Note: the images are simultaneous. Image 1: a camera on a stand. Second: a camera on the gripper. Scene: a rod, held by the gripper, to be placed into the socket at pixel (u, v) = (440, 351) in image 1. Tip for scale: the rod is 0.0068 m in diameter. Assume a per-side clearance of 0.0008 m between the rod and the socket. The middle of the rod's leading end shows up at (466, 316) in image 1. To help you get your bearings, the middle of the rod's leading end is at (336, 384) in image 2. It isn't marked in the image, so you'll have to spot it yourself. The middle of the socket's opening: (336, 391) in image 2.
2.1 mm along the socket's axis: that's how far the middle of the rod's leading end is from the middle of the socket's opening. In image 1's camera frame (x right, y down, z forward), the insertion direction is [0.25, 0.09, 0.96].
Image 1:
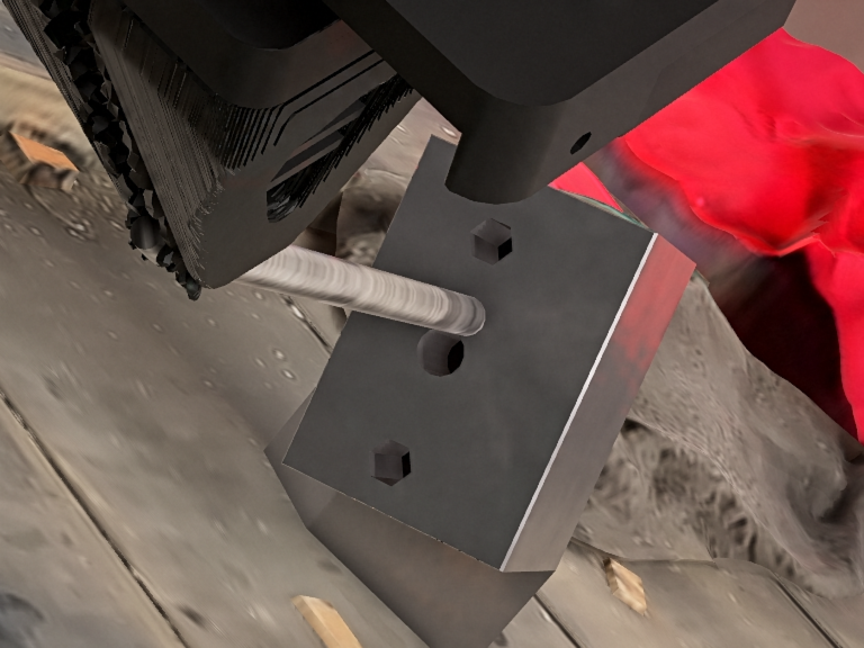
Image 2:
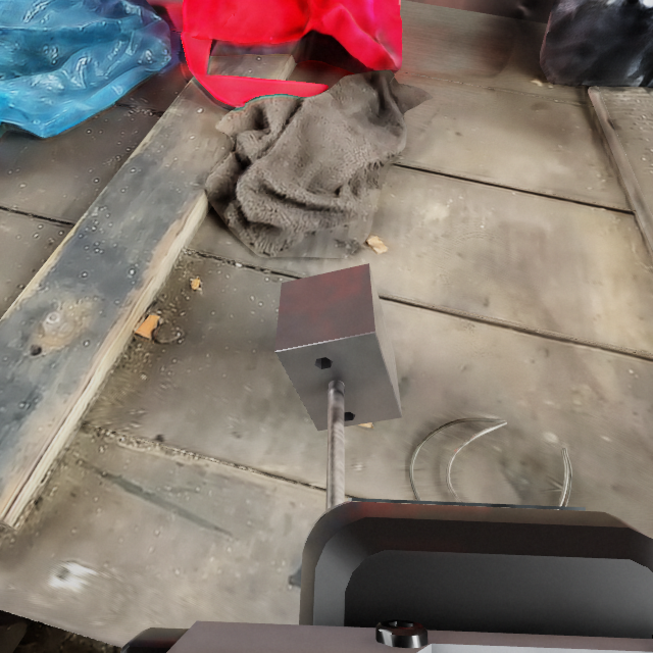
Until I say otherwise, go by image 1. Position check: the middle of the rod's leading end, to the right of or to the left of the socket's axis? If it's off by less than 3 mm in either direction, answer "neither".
Right

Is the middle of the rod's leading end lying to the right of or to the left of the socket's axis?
Right

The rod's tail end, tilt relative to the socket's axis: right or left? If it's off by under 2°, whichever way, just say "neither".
Left

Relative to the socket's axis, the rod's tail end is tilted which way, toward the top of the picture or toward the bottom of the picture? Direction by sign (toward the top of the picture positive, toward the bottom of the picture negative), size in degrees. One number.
-1

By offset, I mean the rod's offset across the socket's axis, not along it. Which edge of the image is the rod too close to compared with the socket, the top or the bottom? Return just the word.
top

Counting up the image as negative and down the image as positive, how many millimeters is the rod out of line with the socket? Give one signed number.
-5.7 mm

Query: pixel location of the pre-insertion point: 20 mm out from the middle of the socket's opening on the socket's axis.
(409, 341)

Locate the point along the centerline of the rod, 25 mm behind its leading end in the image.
(421, 304)

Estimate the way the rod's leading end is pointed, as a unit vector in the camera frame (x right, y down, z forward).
[0.30, 0.07, 0.95]

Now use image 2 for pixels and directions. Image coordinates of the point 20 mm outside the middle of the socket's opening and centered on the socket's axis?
(336, 429)

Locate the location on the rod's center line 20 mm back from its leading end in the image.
(335, 424)

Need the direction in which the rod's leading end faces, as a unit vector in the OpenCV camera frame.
[0.02, -0.74, 0.67]

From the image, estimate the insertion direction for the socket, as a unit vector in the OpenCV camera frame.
[0.00, -0.71, 0.70]

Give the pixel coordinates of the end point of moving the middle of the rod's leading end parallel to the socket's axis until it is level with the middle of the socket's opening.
(336, 381)

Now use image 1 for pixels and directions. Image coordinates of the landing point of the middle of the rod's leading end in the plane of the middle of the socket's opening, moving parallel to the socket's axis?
(469, 317)

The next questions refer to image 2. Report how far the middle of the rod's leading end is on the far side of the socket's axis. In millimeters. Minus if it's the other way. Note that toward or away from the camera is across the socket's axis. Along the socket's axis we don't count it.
-7.6

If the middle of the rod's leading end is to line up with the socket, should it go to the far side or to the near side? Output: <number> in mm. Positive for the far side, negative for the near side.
7.6
